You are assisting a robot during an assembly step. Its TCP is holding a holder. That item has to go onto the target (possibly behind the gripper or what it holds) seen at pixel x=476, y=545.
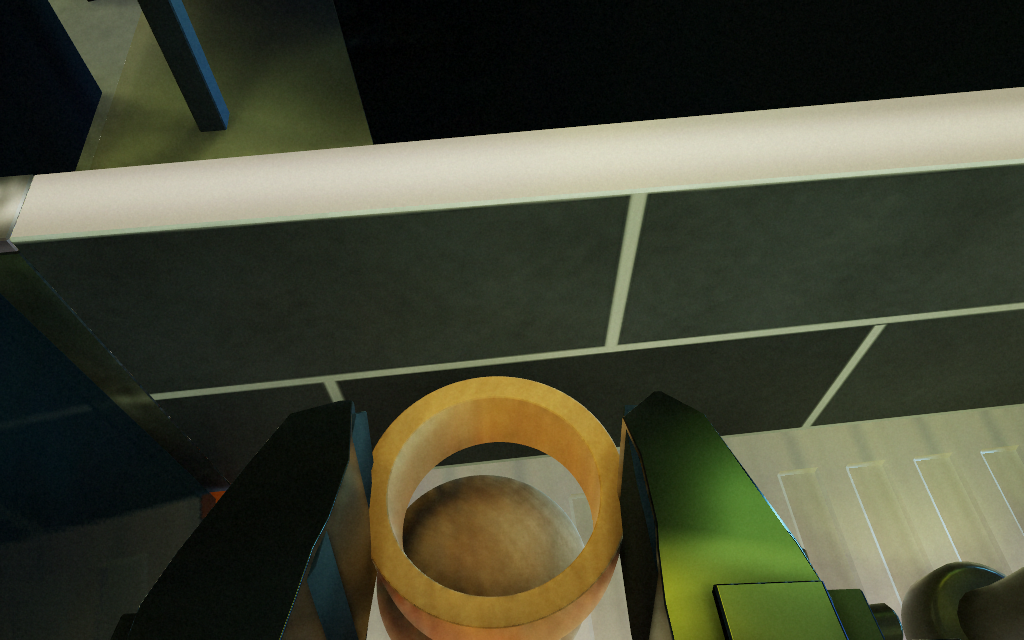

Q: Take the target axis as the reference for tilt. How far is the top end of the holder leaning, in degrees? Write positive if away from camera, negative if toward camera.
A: +4°
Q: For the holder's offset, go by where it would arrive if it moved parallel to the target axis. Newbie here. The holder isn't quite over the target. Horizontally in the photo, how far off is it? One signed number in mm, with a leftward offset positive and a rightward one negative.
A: -4 mm
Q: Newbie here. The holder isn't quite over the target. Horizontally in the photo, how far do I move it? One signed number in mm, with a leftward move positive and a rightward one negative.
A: +4 mm
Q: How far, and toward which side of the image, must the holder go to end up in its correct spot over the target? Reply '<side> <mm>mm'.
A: left 4mm
